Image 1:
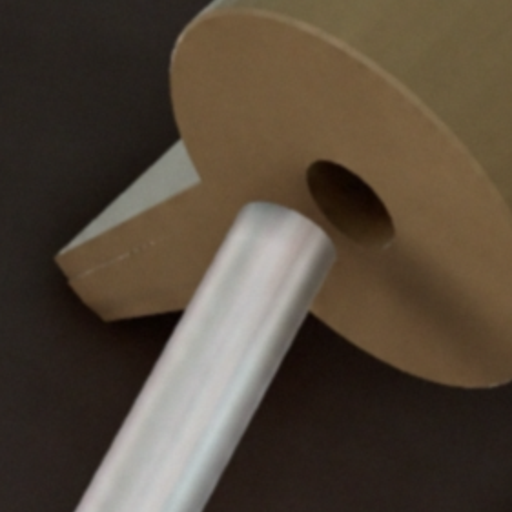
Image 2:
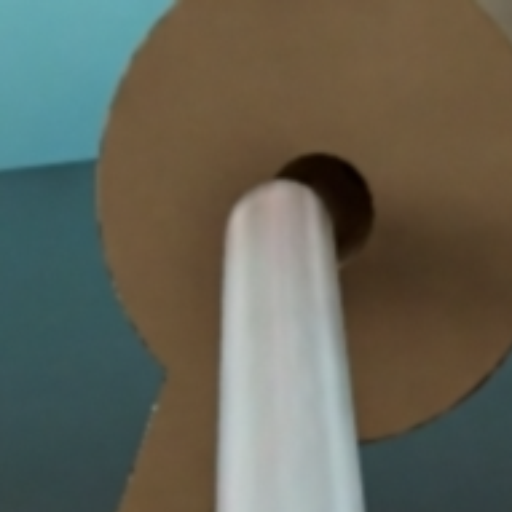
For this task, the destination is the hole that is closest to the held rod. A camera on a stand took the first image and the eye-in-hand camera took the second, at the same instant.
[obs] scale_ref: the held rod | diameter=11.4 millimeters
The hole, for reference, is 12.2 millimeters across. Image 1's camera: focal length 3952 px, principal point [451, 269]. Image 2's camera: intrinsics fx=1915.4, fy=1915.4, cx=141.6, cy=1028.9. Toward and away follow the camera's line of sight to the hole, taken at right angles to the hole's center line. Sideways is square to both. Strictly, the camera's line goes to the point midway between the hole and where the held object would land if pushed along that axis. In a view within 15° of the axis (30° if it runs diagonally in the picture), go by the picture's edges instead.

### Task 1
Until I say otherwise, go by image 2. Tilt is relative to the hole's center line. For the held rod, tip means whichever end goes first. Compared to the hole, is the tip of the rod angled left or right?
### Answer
Left.

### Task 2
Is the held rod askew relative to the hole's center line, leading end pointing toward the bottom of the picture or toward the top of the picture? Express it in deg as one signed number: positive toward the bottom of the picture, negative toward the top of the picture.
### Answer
-2

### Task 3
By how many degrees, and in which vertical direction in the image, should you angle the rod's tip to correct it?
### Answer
2° down

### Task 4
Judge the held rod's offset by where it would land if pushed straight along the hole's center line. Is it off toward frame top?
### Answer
No
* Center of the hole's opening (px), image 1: [350, 205]
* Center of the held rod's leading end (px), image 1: [288, 234]
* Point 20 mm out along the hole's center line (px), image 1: [230, 322]
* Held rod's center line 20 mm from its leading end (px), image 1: [207, 384]
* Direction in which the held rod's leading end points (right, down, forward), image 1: [0.41, -0.79, 0.46]
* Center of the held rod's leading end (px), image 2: [279, 236]
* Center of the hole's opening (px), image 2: [318, 213]
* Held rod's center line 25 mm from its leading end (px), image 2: [282, 314]
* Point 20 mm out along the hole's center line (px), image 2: [272, 261]
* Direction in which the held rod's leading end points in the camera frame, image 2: [0.04, -0.63, 0.78]
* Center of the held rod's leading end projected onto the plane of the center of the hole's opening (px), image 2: [295, 219]
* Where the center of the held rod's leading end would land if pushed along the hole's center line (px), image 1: [330, 193]
